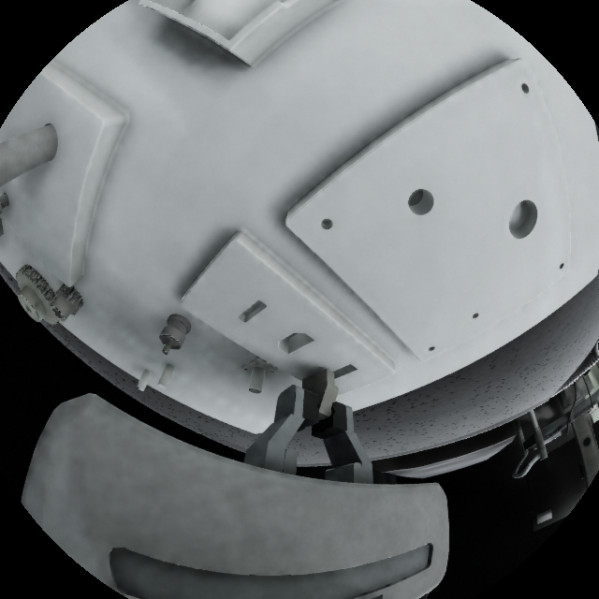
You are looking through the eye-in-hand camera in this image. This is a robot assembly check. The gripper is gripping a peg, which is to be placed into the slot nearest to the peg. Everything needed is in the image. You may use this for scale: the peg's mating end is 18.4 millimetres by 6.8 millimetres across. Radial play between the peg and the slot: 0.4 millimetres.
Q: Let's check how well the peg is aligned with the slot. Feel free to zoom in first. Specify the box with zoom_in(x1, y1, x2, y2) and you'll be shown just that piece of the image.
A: zoom_in(250, 300, 390, 440)
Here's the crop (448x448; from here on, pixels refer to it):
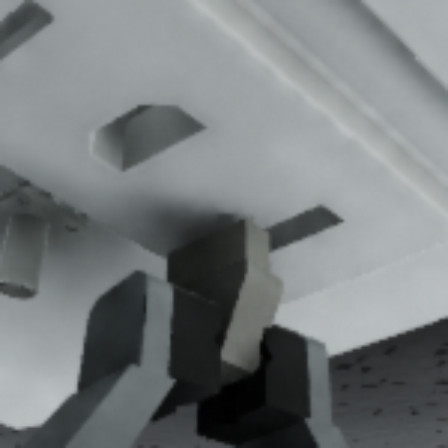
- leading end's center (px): (217,244)
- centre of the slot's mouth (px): (288,232)
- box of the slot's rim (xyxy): [234, 204, 345, 257]
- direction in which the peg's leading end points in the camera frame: [0.07, -0.62, 0.78]
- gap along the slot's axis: 2.1 mm
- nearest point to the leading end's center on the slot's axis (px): (289,242)
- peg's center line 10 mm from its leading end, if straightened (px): (216,293)
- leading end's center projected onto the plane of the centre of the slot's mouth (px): (218,233)

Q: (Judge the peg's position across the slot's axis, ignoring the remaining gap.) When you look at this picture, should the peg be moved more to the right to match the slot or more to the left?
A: right

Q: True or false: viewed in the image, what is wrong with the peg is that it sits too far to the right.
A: False

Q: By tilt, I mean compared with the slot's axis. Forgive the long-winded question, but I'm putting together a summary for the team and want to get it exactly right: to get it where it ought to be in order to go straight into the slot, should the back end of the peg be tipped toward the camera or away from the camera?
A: Away

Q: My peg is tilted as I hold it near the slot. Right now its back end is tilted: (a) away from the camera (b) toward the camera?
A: b

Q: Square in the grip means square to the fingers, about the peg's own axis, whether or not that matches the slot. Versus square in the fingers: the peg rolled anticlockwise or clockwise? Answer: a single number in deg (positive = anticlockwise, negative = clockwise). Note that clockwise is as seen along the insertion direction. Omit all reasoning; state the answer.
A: -11.5
